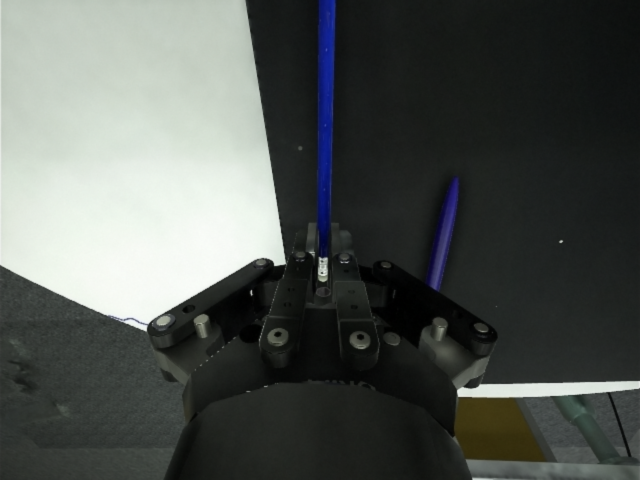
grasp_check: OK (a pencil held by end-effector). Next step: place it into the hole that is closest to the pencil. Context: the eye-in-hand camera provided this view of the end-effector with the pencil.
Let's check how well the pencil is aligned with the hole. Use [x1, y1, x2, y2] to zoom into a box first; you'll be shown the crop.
[270, 230, 370, 330]
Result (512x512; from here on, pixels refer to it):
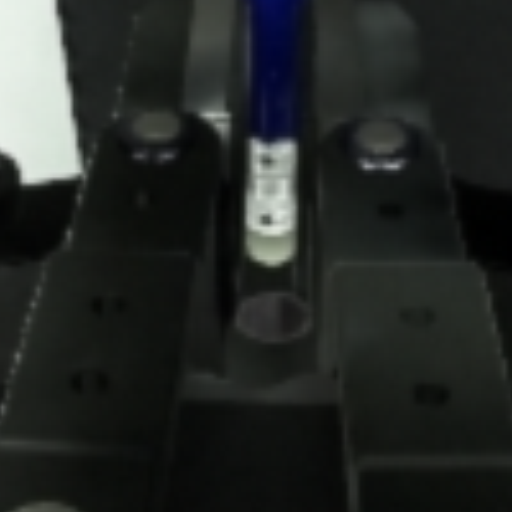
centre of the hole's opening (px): (273, 316)
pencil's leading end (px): (271, 259)
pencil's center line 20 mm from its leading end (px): (273, 109)
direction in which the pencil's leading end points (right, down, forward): [-0.01, 0.91, 0.41]

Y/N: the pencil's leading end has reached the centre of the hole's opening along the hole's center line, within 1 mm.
no
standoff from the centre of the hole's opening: 11.6 mm
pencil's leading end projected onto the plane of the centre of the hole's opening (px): (272, 334)

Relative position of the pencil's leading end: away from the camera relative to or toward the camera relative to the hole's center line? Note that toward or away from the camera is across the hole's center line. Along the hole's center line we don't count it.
toward

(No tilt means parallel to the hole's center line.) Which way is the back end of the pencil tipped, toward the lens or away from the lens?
Away from the lens

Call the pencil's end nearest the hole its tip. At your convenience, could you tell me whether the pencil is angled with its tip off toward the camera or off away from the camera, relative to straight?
Toward

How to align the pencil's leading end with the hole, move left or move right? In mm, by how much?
0.3 mm right
